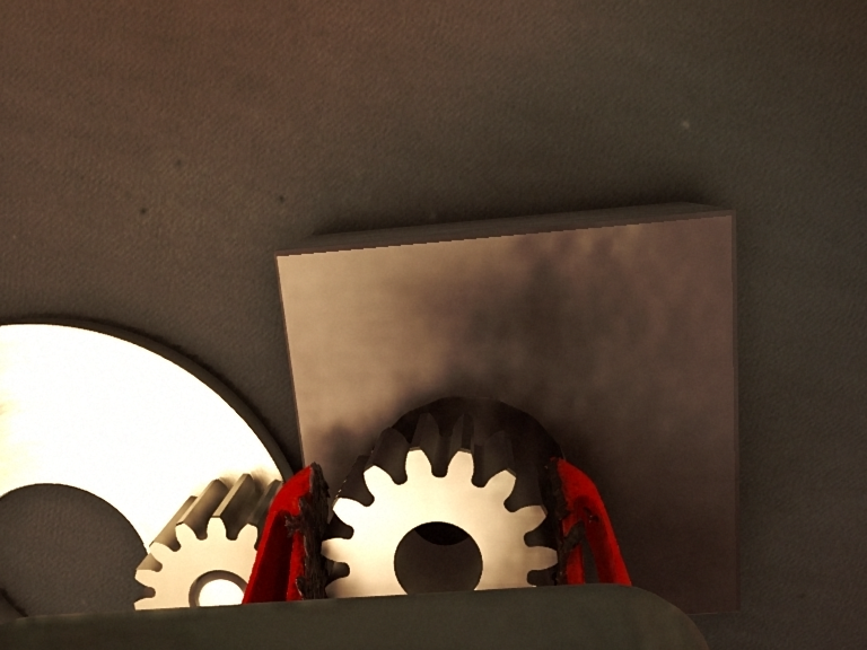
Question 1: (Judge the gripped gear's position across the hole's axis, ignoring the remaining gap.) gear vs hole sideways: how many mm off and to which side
4.8 mm, left
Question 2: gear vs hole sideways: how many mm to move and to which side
4.8 mm, right
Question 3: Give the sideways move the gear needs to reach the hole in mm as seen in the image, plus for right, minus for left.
+4.8 mm
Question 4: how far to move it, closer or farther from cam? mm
farther, 0.7 mm
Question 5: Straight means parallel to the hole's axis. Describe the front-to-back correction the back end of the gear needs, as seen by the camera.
Leaning away from the camera
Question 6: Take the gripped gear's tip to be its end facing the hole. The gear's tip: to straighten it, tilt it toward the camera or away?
Toward, by 4°.
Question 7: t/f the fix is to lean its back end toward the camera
false
